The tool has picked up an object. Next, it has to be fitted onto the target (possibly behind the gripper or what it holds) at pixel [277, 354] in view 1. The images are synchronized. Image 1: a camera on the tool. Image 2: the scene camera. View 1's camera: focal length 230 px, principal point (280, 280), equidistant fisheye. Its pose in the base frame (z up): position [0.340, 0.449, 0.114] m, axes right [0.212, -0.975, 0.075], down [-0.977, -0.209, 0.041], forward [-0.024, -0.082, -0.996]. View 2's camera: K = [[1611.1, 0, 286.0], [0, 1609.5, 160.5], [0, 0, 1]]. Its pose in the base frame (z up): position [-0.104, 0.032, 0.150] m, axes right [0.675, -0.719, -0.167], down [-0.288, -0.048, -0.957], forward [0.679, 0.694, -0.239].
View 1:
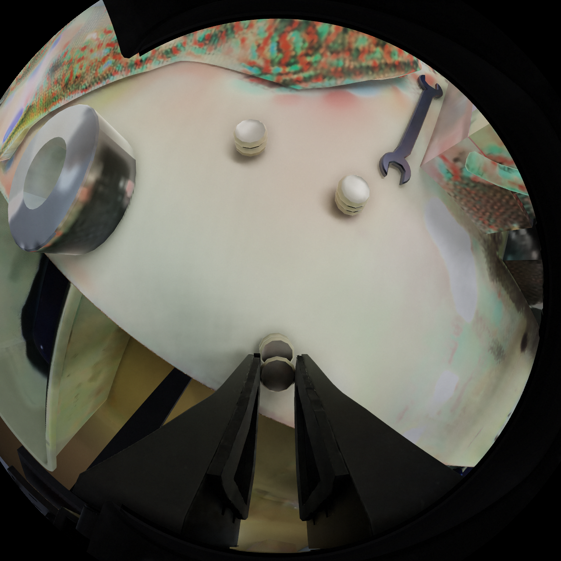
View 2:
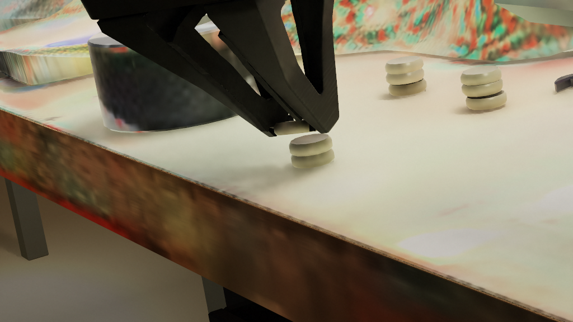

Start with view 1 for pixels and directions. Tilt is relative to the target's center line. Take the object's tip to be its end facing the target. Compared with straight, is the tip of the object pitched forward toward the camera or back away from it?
The tip is pitched back away from the camera.

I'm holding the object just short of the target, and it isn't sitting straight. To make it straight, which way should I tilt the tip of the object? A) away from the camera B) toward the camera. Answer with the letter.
B

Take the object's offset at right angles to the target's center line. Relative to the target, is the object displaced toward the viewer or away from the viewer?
Away from the viewer

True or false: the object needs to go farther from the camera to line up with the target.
False

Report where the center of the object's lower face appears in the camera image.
(277, 373)

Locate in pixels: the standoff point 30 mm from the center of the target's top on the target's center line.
(282, 386)

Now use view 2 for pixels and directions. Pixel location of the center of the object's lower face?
(297, 133)

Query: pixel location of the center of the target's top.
(309, 138)

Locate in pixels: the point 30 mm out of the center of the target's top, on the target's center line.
(296, 59)

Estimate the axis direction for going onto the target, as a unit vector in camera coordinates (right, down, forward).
[0.17, 0.96, 0.24]

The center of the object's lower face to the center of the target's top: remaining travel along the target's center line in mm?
4.4 mm

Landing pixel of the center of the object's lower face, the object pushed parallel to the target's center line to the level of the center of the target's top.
(299, 144)

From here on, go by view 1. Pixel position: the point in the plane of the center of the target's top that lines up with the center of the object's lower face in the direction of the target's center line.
(276, 369)
